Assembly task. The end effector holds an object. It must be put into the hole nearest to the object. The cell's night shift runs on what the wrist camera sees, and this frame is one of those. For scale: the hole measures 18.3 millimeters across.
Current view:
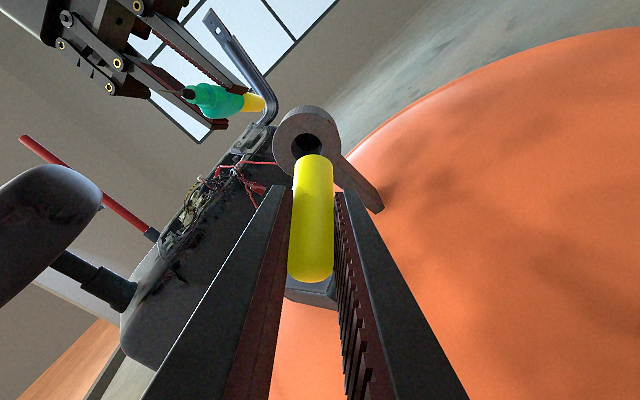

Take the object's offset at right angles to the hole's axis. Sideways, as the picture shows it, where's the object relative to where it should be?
Too far right

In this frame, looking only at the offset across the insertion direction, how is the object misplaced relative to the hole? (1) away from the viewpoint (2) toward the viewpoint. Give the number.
2

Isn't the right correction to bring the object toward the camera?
No

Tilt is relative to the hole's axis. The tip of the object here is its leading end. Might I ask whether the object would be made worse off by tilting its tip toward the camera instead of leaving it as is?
Yes

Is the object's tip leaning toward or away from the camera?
It's leaning toward the camera.
